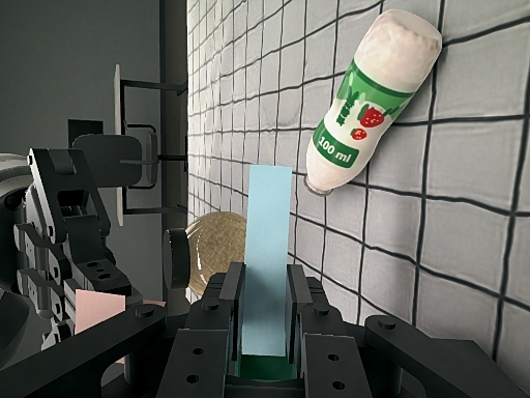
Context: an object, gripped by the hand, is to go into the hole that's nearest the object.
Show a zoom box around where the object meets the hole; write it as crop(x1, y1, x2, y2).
crop(110, 148, 360, 398)
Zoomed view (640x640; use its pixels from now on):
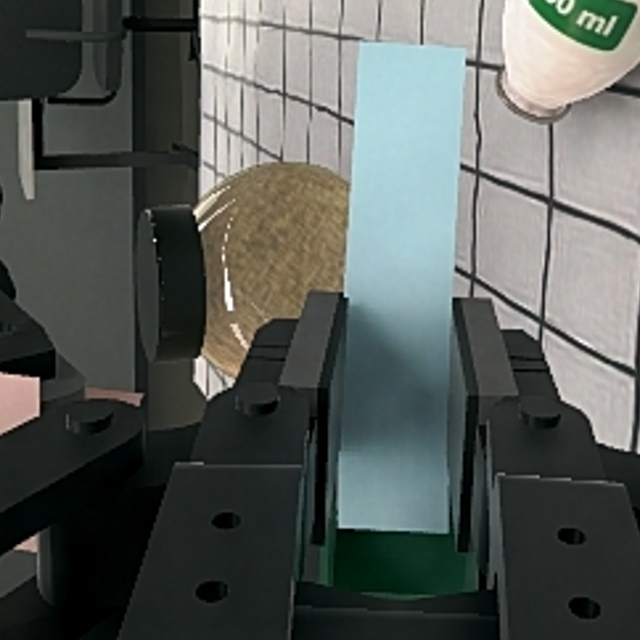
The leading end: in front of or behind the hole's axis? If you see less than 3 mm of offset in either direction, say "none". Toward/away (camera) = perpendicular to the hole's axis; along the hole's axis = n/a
Behind
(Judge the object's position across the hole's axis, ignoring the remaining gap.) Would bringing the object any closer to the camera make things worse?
No
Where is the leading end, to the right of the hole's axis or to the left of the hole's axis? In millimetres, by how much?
Left, 3 mm
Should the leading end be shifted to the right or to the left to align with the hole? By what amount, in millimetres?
Right, 3 mm
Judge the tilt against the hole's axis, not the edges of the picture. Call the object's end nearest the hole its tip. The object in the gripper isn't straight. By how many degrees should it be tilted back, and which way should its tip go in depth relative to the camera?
11°, tip away from the camera
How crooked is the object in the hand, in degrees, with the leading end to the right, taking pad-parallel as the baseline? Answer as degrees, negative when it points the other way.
0
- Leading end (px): (390, 510)
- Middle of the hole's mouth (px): (405, 548)
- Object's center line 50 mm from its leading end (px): (406, 202)
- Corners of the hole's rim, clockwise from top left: (332, 505), (477, 513), (489, 598), (322, 589)
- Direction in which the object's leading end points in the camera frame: [-0.05, 1.00, 0.00]
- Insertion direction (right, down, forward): [-0.06, 0.98, 0.19]
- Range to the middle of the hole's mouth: 16.4 cm
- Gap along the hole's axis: 3 mm
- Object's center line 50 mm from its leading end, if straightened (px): (408, 213)
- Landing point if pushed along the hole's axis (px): (388, 527)
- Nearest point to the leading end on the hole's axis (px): (406, 531)
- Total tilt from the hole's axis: 11°
